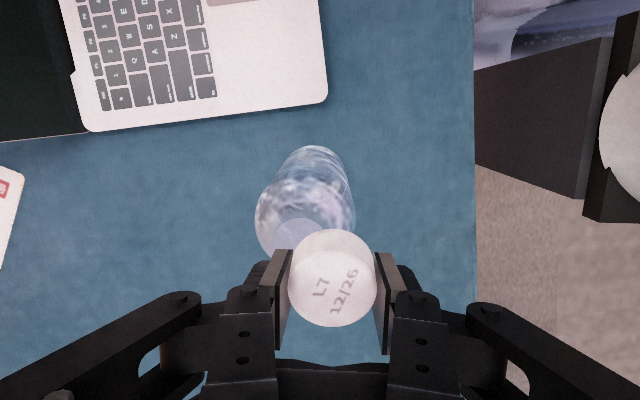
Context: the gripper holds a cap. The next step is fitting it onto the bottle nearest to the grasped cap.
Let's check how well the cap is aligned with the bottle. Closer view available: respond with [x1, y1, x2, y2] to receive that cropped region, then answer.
[240, 140, 460, 360]
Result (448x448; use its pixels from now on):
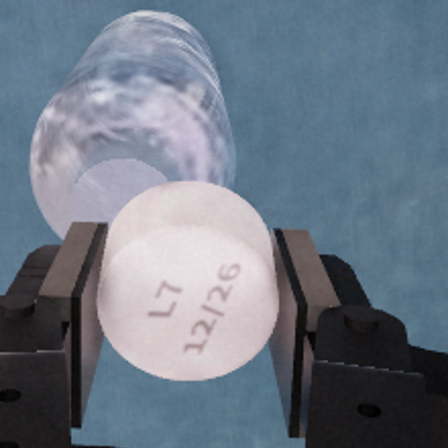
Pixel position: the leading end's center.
(188, 255)
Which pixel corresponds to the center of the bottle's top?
(123, 212)
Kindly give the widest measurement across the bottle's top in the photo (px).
112
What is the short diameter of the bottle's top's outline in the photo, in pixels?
104
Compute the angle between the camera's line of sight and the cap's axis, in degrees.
31
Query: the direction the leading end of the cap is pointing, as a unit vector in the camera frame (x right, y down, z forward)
[0.03, -0.36, 0.93]
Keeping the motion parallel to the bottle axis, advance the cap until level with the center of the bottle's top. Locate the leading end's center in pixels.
(185, 201)
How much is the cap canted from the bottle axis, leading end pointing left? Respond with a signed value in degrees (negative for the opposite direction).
-1
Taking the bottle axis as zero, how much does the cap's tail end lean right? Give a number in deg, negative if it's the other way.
-1
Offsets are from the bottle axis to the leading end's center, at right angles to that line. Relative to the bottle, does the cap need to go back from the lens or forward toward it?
Back from the lens, 4 mm.
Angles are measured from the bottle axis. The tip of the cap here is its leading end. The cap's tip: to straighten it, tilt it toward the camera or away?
Away, by 8°.
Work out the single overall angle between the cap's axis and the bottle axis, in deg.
8
